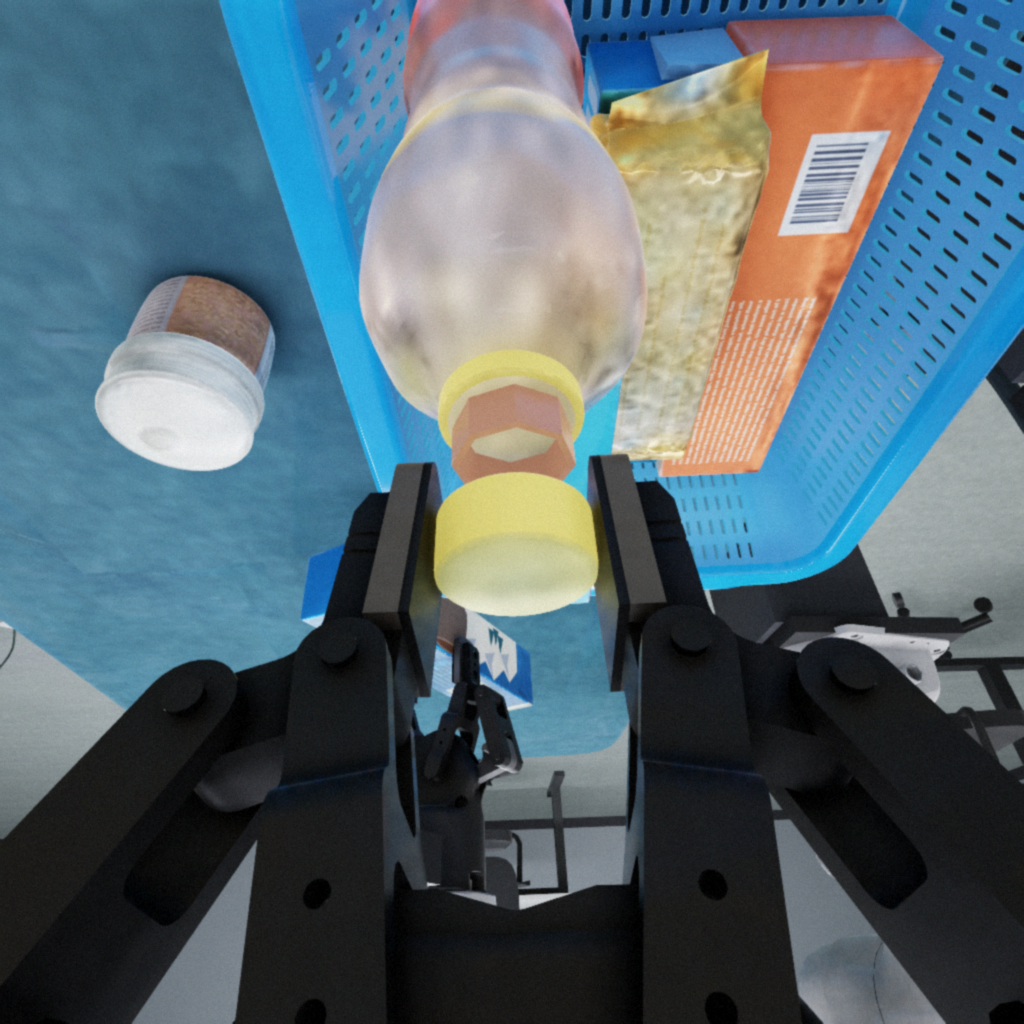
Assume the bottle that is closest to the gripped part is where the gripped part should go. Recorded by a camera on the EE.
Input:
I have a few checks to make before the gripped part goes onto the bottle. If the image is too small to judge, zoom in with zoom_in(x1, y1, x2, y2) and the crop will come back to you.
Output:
zoom_in(400, 350, 660, 610)
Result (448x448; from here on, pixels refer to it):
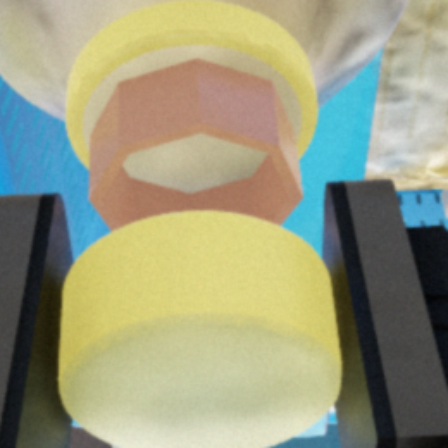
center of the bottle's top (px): [196, 198]
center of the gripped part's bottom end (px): [196, 289]
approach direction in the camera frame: [-0.04, -0.81, 0.58]
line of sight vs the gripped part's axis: 55 degrees
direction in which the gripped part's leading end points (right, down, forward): [-0.04, -0.81, 0.59]
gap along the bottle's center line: 10.0 mm
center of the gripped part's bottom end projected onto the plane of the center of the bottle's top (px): [192, 219]
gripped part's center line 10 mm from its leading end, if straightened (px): [200, 368]
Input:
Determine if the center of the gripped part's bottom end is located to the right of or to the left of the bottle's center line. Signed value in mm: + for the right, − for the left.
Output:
-0.5
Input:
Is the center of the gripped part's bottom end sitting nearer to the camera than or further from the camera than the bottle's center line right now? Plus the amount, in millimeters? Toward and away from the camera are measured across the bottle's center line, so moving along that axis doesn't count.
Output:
further, 3.6 mm
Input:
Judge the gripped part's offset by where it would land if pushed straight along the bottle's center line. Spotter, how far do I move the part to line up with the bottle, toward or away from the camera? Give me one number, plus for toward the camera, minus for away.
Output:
+3.6 mm
